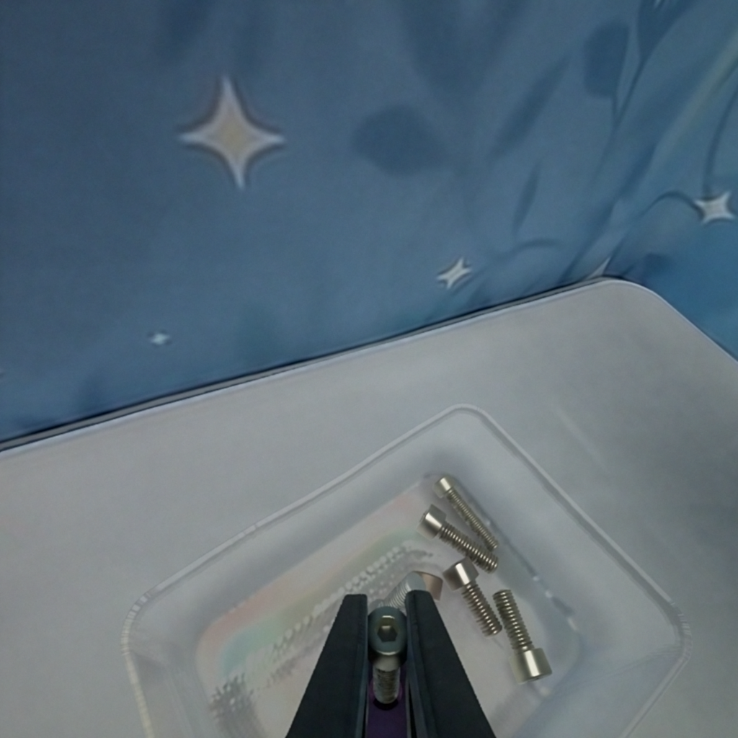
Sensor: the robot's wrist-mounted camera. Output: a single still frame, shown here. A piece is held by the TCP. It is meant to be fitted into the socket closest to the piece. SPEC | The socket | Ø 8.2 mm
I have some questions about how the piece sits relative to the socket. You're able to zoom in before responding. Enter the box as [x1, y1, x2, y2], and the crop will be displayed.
[310, 598, 450, 738]
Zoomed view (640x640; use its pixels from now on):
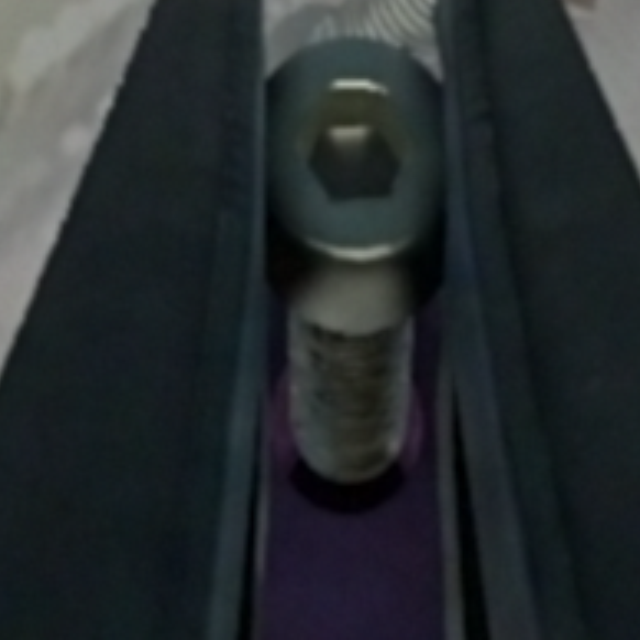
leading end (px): (348, 418)
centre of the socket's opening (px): (345, 421)

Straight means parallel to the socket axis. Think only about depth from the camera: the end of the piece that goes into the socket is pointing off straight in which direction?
Toward the camera

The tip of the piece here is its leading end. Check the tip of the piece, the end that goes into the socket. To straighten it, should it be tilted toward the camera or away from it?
Away from it

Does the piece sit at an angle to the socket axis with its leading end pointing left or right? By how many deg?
left, 1 degree

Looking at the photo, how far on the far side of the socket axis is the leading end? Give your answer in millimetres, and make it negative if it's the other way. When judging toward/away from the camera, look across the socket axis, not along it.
-2.0

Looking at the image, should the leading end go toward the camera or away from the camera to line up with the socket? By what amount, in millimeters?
away, 2.0 mm
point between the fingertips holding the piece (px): (351, 56)
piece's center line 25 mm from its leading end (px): (353, 165)
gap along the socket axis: 7.1 mm
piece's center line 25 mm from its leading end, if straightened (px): (344, 217)
